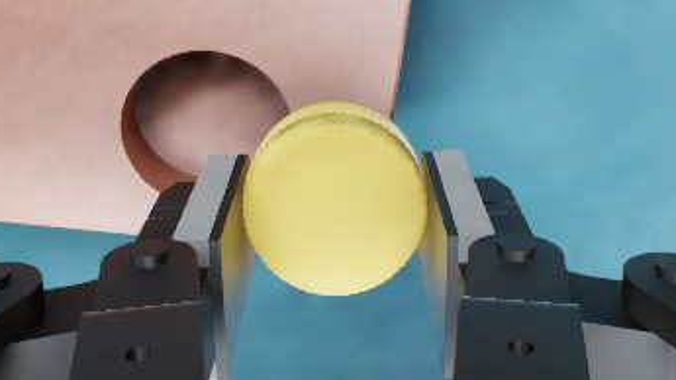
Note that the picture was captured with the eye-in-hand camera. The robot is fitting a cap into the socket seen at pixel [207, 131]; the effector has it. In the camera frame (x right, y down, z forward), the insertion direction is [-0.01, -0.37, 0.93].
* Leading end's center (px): (335, 185)
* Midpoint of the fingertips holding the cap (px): (335, 219)
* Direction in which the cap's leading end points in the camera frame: [-0.01, -0.07, 1.00]
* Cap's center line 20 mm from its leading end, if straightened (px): (335, 242)
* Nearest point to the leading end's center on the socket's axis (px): (201, 148)
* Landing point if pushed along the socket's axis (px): (335, 167)
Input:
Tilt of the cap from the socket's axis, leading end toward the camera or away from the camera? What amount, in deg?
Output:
Away, 17 degrees
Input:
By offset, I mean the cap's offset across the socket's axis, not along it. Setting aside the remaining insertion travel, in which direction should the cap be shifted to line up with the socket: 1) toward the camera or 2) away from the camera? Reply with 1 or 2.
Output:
1
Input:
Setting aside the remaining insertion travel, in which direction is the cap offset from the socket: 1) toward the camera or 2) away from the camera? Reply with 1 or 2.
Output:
2
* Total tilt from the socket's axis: 17 degrees
